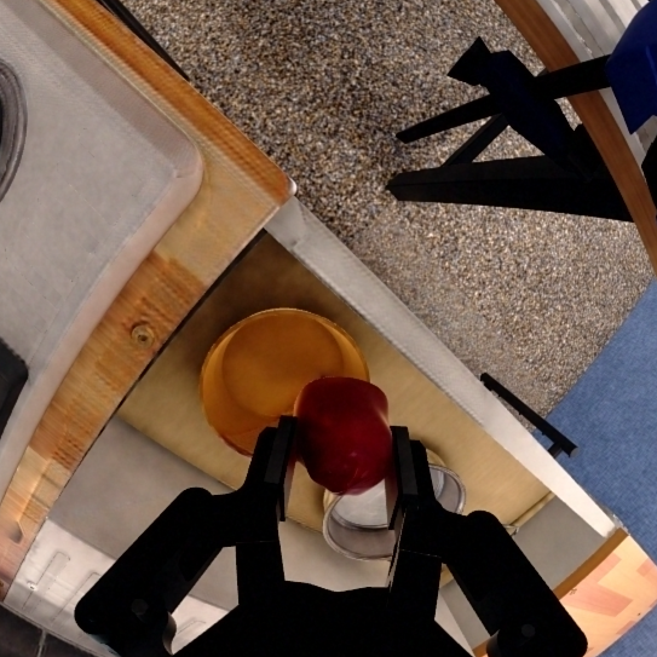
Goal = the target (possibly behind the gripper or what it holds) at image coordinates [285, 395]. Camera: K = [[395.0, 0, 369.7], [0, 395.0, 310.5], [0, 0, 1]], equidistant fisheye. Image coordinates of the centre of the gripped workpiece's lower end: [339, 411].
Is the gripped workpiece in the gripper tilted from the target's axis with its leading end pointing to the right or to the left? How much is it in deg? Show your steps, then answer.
Leading end at [339, 411]
30 mm back along its center line: [347, 462]
If it were straight, that would be at [355, 451]
The difference has a component of 9.8 px to the left
At about 2.64 px/mm, that's 9.8 / 2.64 = 3.7 mm
Its tail end leans asin(3.7 / 30) = 7° that way, so its leading end points to the right
=> 7° right
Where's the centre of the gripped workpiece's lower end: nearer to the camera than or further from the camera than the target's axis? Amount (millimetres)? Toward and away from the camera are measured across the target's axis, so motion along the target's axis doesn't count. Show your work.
Leading end at [339, 411], target at [285, 395]
Gap along the axis ≈ 18.2 mm
Pushed straight in, it lands at [332, 392]
Its miss has a component of 9.3 px further from the camera
Scale that way ≈ 1.85 px/mm
Offset = 9.3 / 1.85 = 5.0 mm
=> 5.0 mm further
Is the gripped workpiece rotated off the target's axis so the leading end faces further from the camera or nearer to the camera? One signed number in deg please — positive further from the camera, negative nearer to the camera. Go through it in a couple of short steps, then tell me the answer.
If it were straight, the gripped workpiece would be seen about 32° from end-on
It's seen about 41° from end-on
Its tail end leans 41 - 32 = 9° further from the camera, so its leading end points nearer to the camera
=> -9
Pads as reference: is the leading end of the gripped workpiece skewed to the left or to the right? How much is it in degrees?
8° left
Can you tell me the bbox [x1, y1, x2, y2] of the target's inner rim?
[203, 315, 366, 459]
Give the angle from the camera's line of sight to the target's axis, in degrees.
28
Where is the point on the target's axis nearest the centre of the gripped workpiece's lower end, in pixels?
[288, 414]
